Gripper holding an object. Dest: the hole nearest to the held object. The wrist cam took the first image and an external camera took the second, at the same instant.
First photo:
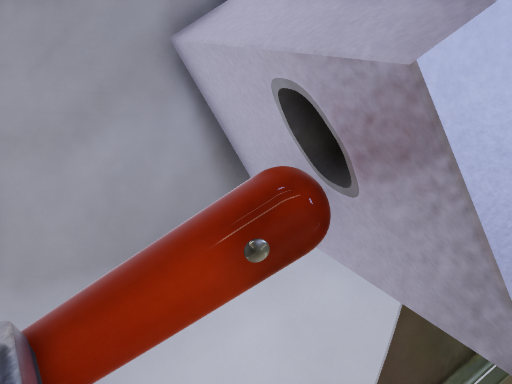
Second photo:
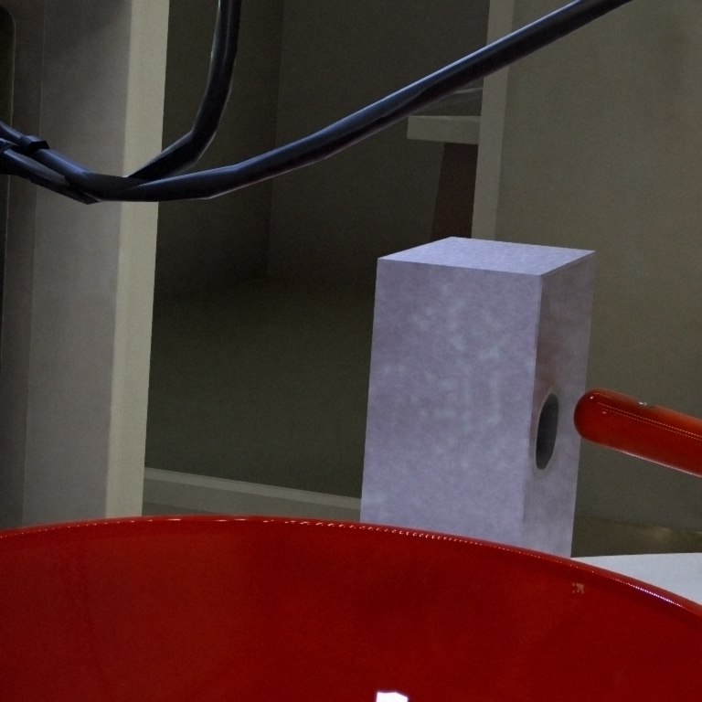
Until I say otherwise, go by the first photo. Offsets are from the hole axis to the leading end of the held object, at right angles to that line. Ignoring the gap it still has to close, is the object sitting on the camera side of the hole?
Yes
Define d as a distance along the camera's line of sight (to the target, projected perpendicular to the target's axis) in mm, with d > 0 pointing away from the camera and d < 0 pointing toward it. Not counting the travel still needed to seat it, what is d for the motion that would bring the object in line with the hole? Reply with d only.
2.1
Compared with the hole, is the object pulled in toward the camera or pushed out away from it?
Pulled in
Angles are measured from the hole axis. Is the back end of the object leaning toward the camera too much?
No
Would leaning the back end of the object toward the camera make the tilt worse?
No
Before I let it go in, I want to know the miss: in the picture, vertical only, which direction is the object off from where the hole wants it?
Down
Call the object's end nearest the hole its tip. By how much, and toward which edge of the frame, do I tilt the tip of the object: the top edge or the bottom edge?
5° toward the top edge
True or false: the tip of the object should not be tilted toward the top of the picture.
False
